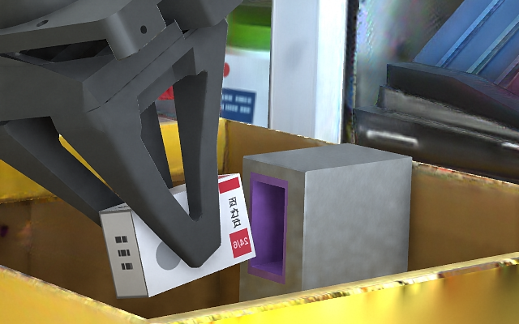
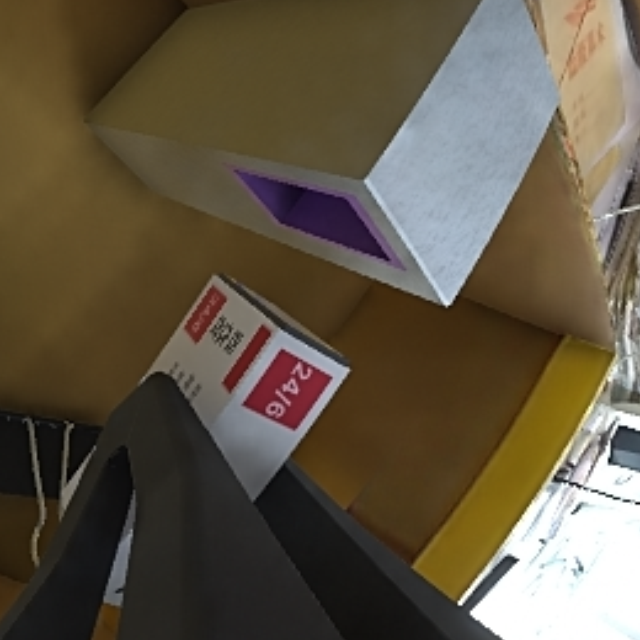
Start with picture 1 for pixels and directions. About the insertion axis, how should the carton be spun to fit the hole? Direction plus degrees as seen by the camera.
CW 12°
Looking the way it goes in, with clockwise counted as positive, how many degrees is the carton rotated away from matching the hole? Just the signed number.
-12
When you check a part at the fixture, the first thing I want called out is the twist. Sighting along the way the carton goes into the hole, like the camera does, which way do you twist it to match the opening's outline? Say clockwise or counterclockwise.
clockwise
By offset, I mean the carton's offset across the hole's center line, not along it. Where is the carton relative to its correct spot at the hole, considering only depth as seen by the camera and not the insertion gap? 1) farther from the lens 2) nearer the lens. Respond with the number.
2
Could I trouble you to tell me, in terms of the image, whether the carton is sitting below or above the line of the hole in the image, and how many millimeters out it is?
Above, 6 mm
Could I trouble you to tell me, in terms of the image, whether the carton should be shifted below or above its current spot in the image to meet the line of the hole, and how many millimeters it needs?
Below, 6 mm
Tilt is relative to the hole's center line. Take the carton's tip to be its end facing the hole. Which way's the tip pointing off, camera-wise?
Away from the camera.
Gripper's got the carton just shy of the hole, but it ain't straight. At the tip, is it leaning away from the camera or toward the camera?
Away
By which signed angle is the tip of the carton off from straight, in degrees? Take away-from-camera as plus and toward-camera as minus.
+8°
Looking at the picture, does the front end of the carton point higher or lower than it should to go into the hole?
higher
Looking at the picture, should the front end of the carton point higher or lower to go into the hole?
lower
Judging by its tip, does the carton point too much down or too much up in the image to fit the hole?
up
